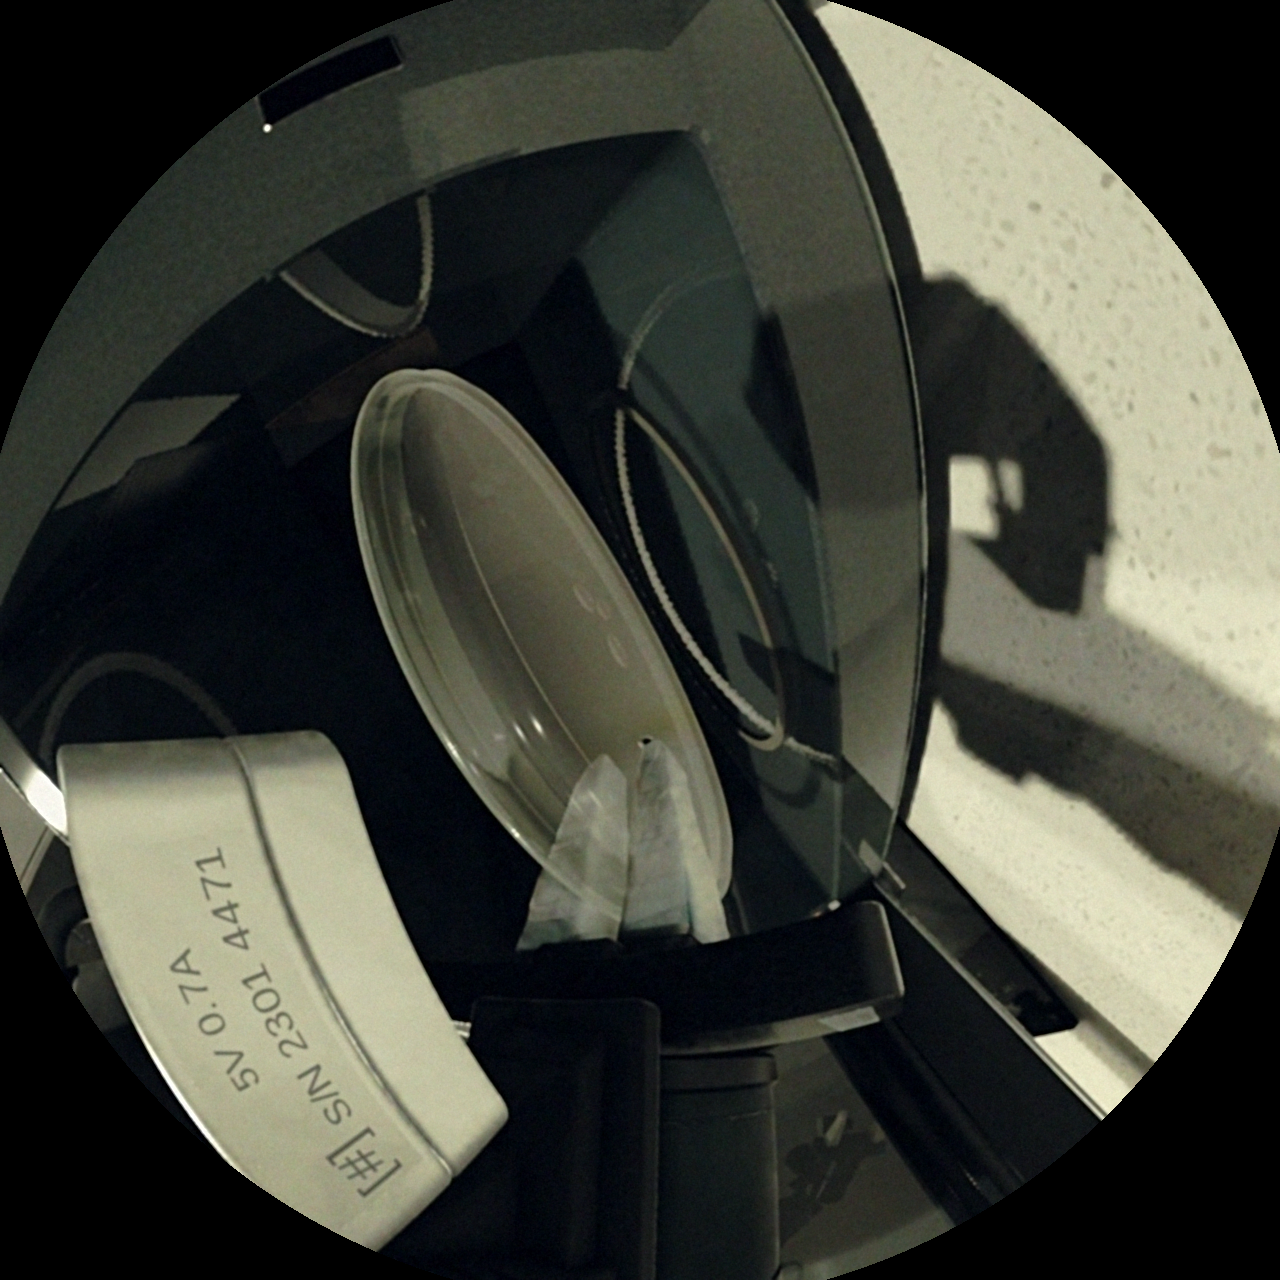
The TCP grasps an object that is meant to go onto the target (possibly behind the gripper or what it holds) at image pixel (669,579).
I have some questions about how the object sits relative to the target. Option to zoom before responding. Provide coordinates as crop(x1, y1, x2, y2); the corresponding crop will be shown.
crop(250, 250, 1000, 1000)
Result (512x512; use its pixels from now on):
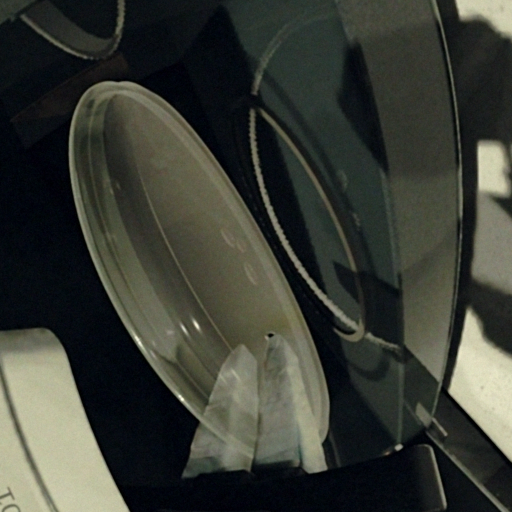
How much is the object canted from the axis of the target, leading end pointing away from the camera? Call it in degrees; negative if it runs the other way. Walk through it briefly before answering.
If it were straight, the object would be seen about 86° from end-on
It's seen about 100° from end-on
Its back end leans 100 - 86 = 14° further from the camera, so its leading end points nearer to the camera
Answer: -14
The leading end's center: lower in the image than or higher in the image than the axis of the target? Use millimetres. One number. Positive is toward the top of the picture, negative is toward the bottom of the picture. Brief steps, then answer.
Leading end at (247, 247), target at (286, 224)
Gap along the axis ≈ 31.7 mm
Pushed straight on, it lands at (287, 227)
Its miss has a component of 2.8 px toward the bottom of the picture
Scale that way ≈ 1.42 px/mm
Offset = 2.8 / 1.42 = 2.0 mm
Answer: -2.0
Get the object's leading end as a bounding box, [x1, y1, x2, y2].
[124, 86, 330, 430]
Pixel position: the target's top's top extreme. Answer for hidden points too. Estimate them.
(227, 114)
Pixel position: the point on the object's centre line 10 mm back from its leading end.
(235, 254)
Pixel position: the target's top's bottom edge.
(342, 337)
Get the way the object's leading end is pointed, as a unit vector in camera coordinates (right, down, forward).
[0.87, -0.47, -0.14]
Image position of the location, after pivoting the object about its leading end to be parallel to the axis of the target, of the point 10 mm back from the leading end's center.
(234, 254)
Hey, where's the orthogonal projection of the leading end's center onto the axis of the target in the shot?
(246, 245)
